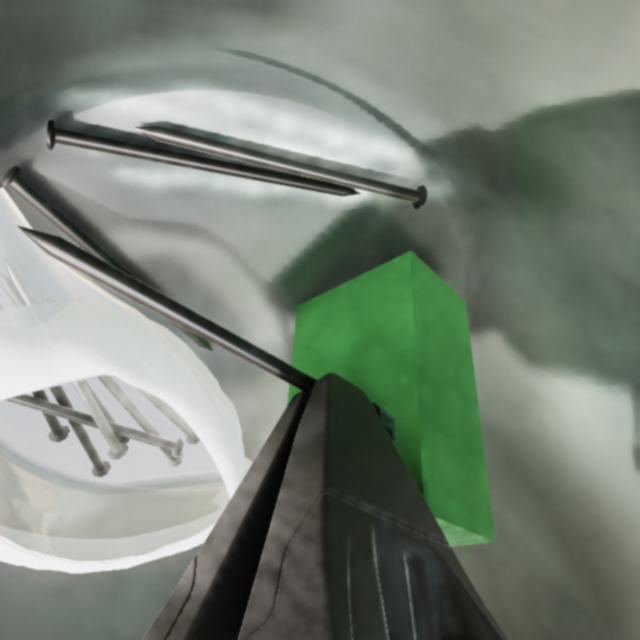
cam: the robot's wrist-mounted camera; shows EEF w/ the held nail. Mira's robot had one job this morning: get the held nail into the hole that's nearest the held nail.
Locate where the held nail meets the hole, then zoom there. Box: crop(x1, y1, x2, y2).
crop(260, 350, 460, 550)
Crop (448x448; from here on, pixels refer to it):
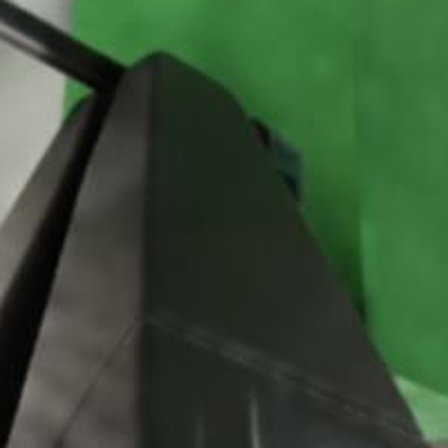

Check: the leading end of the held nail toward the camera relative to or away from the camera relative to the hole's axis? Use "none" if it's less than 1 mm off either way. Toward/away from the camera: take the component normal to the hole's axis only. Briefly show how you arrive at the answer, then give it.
Leading end at [250, 153], hole at [253, 188]
Gap along the axis ≈ 6.8 mm
Pushed straight in, it lands at [291, 176]
Its miss has a component of 27.8 px toward the camera
Scale that way ≈ 7.62 px/mm
Offset = 27.8 / 7.62 = 3.6 mm
So: Toward

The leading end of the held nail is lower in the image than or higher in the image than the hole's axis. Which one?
Higher

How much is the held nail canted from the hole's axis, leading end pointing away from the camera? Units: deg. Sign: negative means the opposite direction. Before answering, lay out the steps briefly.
Leading end at [250, 153]
20 mm back along its center line: [97, 70]
If it were straight, that would be at [109, 75]
The difference has a component of 13.5 px away from the camera
At about 7.3 px/mm, that's 13.5 / 7.3 = 1.8 mm
Its rear end leans asin(1.8 / 20) = 5° that way, so its leading end points toward the camera
So: -5

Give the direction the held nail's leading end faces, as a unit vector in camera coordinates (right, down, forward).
[0.72, 0.46, 0.52]

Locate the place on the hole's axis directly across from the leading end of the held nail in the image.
[212, 166]

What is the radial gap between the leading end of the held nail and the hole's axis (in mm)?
4.6
